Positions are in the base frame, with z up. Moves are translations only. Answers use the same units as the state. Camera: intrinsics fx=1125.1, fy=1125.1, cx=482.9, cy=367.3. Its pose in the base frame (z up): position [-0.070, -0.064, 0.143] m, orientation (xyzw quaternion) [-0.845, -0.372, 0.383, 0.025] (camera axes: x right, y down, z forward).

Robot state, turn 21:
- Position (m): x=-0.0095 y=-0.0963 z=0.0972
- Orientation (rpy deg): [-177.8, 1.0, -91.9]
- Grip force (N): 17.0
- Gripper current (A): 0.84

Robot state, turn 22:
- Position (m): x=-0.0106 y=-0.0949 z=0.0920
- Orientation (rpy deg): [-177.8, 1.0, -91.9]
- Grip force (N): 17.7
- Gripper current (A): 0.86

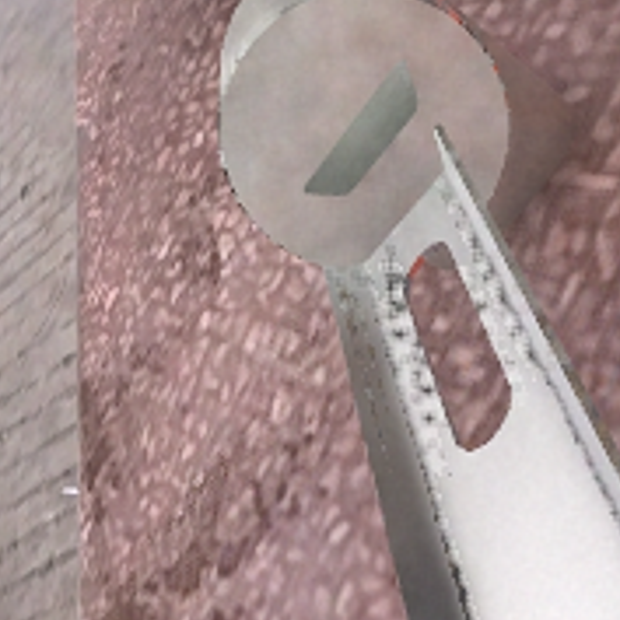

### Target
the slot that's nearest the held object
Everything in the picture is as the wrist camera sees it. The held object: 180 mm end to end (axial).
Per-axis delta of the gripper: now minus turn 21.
x=-0.0011 y=0.0014 z=-0.0052

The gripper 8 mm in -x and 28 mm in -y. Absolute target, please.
x=-0.0186 y=-0.1229 z=0.0920

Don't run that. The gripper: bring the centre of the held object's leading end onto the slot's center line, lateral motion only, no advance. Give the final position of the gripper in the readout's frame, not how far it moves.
x=-0.0105 y=-0.0953 z=0.0917

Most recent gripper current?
0.86 A
